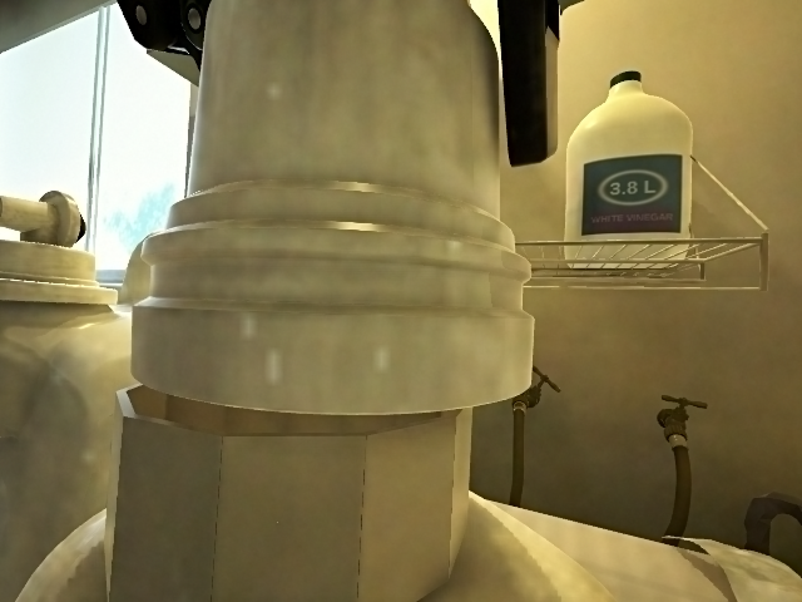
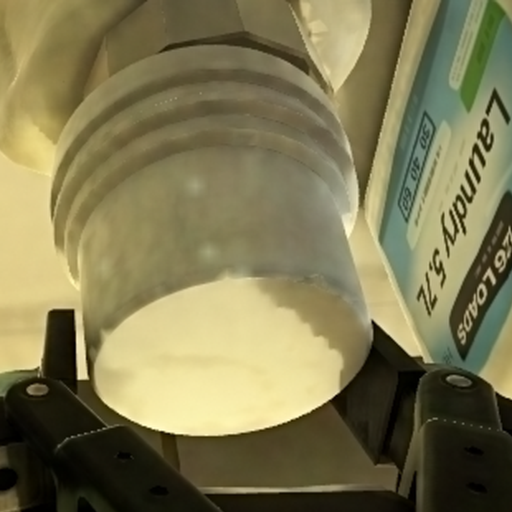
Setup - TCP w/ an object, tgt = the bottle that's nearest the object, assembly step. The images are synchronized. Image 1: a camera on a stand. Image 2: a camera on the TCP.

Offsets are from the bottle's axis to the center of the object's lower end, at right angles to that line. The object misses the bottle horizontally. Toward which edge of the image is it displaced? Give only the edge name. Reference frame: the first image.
right

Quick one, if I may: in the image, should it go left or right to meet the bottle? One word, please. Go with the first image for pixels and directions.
left

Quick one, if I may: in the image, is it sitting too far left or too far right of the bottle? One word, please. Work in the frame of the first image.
right
